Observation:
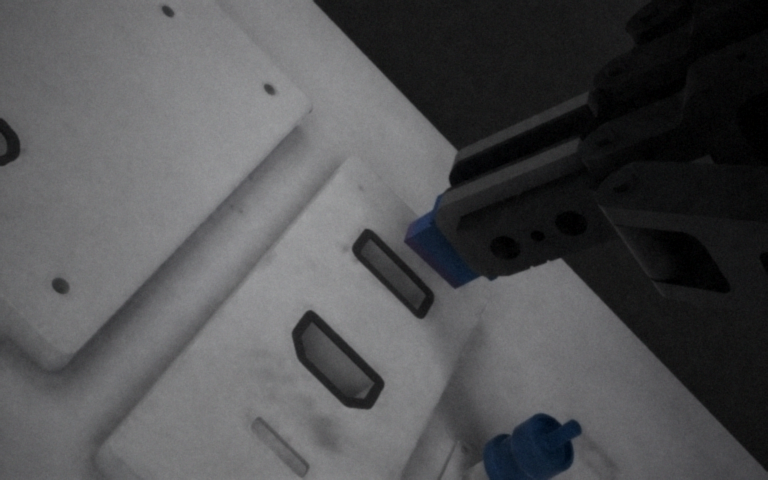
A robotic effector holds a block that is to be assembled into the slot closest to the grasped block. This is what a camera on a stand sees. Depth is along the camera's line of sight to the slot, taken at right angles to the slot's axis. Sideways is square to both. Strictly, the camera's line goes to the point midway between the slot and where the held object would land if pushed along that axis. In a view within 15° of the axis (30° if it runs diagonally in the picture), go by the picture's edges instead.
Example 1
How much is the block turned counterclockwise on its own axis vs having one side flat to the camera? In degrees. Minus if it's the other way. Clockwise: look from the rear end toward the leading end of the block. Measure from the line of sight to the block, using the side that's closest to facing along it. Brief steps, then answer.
Across its leading end, its midline runs from x=406, y=232 to x=457, y=280
Square to the camera, that would run from x=413, y=223 to x=450, y=290
So it's rolled about 29° counterclockwise
So: +29
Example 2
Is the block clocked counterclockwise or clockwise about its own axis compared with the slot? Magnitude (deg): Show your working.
Across its leading end, its midline runs from x=406, y=232 to x=457, y=280
Matched to the slot, that would run from x=408, y=228 to x=455, y=285
So it's rolled about 12° counterclockwise
So: Counterclockwise, 12 degrees
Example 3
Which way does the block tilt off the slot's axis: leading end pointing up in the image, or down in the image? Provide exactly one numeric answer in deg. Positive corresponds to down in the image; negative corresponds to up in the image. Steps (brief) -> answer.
Leading end at x=432, y=256
10 mm back along its center line: x=462, y=239
If it were straight, that would be at x=460, y=235
The difference has a component of 5.1 px down in the image
At about 4.32 px/mm, that's 5.1 / 4.32 = 1.2 mm
Its rear end leans asin(1.2 / 10) = 7° that way, so its leading end points up in the image
So: -7
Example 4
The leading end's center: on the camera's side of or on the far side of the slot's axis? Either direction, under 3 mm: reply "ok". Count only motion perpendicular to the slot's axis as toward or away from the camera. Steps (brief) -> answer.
Leading end at x=432, y=256, slot at x=394, y=273
Gap along the axis ≈ 7.8 mm
Pushed straight in, it lands at x=411, y=273
Its miss has a component of 13.5 px away from the camera
Scale that way ≈ 2.46 px/mm
Offset = 13.5 / 2.46 = 5.5 mm
So: Far side
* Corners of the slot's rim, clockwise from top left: x=370, y=236, x=427, y=293, x=418, y=311, x=359, y=252
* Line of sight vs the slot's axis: 54 degrees
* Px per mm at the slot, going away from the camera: 2.5
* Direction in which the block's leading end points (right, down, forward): [-0.68, 0.40, 0.61]
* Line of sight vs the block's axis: 54 degrees
